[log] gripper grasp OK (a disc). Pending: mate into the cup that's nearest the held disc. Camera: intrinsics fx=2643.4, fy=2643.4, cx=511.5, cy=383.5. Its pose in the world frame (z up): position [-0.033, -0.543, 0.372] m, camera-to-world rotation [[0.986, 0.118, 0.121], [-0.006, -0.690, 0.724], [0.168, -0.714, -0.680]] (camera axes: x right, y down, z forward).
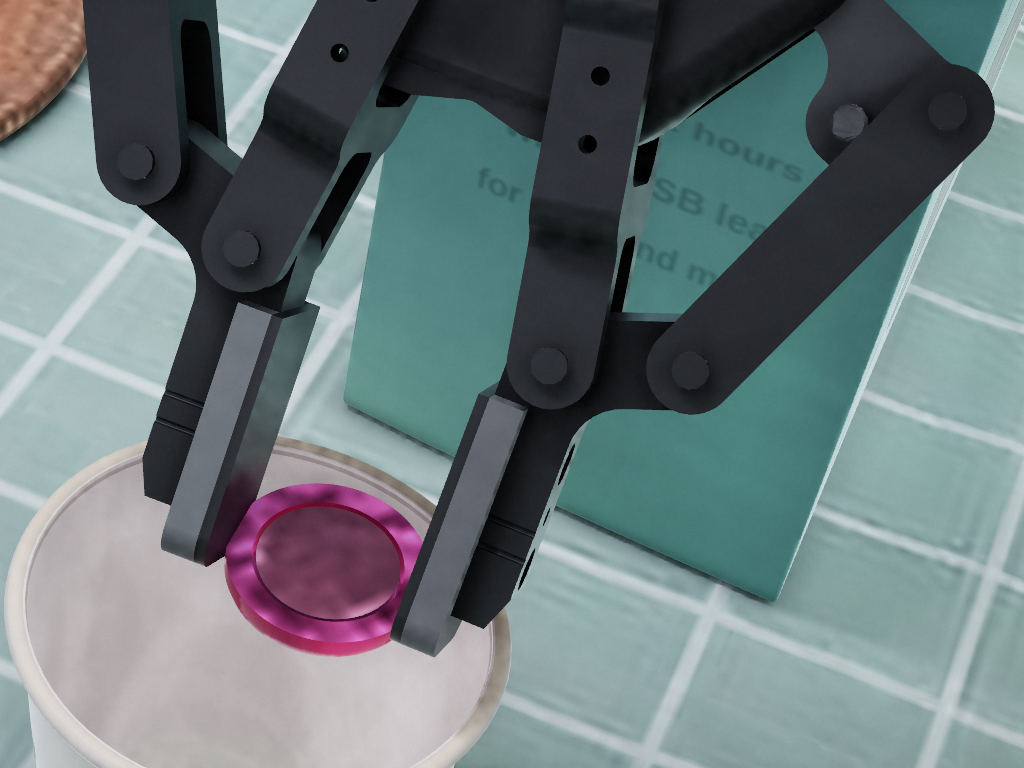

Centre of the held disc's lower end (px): (323, 587)
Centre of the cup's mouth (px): (263, 605)
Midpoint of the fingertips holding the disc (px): (326, 548)
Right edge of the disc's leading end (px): (418, 604)
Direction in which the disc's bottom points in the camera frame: [-0.18, 0.70, 0.69]
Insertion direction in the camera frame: [-0.17, 0.71, 0.68]
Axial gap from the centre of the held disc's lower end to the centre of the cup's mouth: 2 mm
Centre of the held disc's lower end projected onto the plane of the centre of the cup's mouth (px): (321, 596)
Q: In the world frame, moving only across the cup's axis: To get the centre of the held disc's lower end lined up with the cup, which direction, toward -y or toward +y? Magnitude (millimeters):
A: -y, 3 mm
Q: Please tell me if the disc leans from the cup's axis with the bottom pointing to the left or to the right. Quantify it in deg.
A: Left, 1°
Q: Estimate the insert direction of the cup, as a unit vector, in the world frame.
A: [0.00, 0.00, -1.00]
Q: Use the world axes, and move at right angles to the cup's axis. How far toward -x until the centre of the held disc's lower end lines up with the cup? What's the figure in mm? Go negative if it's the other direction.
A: 8
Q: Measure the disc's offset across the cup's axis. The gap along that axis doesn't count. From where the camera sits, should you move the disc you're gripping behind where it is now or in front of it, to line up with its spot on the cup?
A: In front
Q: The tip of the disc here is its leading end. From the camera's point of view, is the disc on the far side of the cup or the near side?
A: The far side
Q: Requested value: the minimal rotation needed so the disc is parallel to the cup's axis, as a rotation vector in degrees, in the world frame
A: [-1, -1, 0]
